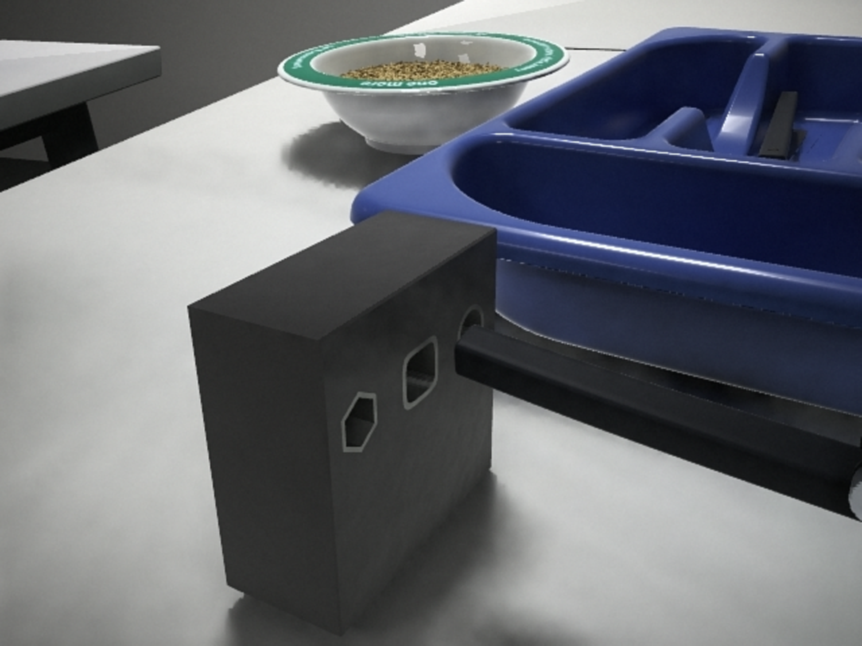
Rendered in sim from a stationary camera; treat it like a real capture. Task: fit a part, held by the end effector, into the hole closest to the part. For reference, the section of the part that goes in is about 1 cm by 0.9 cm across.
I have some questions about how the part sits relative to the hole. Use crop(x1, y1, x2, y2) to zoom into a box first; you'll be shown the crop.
crop(350, 240, 600, 490)
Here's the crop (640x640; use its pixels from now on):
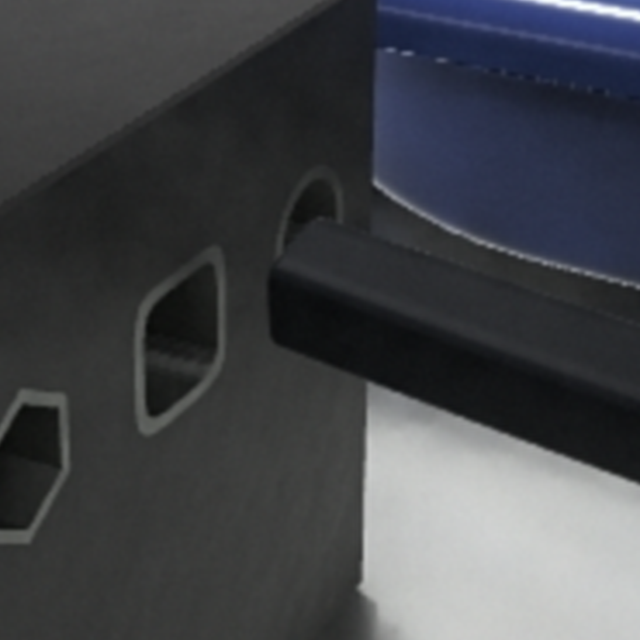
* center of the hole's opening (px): (181, 340)
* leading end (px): (290, 279)
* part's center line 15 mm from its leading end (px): (459, 334)
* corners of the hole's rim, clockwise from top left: (142, 311), (217, 253), (218, 367), (145, 430)
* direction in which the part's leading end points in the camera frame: [-0.87, -0.27, 0.41]
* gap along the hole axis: 7.6 mm
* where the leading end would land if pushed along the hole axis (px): (209, 259)
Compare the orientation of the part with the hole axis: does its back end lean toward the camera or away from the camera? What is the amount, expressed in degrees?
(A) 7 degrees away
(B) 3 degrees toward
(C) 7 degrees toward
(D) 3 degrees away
D
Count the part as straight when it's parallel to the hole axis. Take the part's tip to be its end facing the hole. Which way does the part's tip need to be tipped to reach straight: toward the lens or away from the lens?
Away from the lens, by 3°.
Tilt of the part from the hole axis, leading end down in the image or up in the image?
up
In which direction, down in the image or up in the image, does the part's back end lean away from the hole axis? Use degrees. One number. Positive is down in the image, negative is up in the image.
4
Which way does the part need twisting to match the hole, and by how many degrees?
Clockwise, 9°
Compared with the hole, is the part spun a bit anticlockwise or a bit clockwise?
anticlockwise
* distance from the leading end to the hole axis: 7.1 mm
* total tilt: 5 degrees
